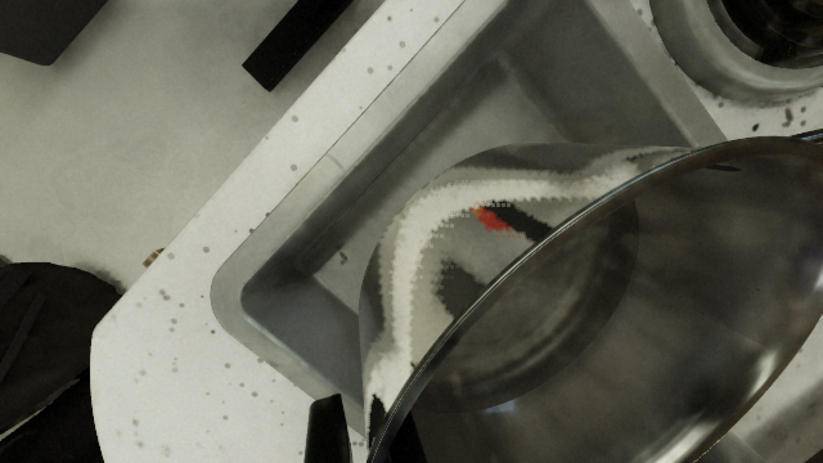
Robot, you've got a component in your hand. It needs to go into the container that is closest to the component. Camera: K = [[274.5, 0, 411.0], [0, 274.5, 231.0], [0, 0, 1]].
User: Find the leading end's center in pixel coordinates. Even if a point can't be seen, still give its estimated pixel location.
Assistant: [492, 281]
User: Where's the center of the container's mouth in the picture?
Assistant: [486, 253]
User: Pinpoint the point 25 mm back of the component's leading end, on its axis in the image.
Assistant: [530, 319]
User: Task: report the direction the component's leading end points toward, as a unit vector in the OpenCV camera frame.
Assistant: [-0.28, -0.39, 0.88]
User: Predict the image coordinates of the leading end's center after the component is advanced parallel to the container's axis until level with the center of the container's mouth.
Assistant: [475, 263]
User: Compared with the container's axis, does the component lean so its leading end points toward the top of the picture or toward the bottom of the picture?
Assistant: Up
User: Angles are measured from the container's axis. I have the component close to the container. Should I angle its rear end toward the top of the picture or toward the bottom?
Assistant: Top
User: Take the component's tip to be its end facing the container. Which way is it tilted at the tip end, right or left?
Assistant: left
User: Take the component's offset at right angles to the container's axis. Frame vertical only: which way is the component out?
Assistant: Toward the bottom
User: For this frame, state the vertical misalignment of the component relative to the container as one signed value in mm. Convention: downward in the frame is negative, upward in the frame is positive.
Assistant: -5 mm
